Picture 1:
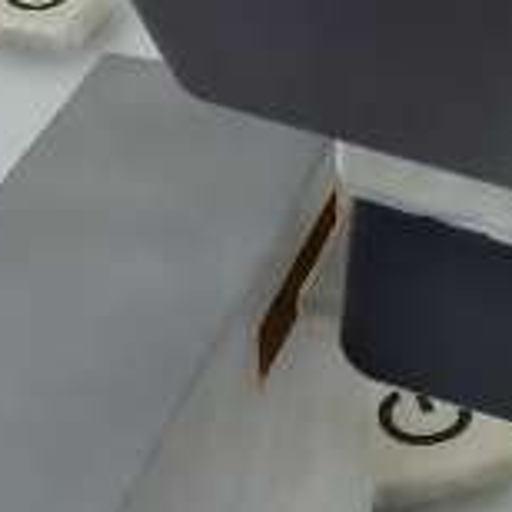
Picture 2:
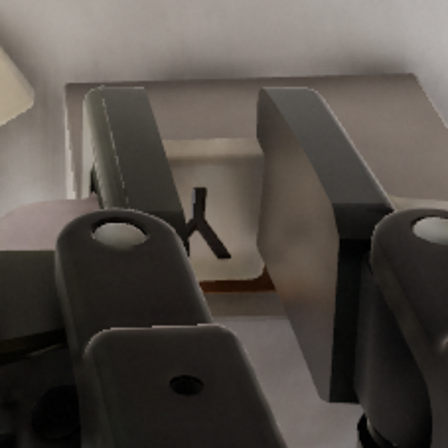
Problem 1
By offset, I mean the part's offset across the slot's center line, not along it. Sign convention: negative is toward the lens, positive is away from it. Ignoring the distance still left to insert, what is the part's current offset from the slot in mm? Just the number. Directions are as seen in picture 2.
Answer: -2

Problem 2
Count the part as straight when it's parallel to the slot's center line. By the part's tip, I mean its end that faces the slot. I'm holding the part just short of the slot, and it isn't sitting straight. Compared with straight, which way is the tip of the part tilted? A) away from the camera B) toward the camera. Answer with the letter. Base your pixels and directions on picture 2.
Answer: A

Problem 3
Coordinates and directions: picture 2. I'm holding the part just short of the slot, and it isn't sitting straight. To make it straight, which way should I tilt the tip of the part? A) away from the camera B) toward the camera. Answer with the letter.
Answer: B

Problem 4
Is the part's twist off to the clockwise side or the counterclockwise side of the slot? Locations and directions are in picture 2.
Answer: counterclockwise

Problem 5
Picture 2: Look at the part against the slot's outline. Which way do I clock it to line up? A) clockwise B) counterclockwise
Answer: A

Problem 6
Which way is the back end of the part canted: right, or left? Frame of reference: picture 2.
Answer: It's canted right.

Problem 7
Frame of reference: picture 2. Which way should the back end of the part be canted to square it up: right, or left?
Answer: It should be canted left.

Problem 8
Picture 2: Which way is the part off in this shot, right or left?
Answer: It's off to the left.
